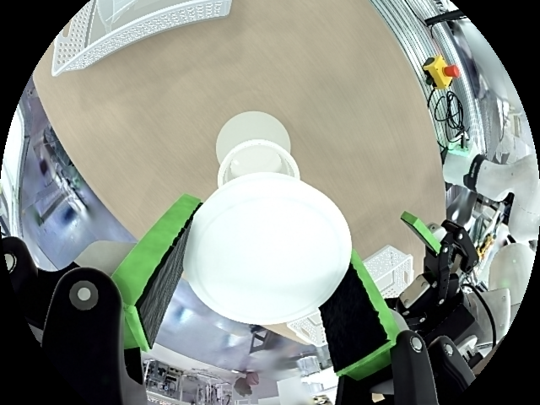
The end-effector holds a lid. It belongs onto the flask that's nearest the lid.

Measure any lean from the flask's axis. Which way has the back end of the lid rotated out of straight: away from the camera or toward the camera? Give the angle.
Toward the camera, 9°
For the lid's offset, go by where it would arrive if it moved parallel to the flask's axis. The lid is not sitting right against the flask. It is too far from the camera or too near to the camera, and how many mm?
Too far from the camera, by 10.3 mm.
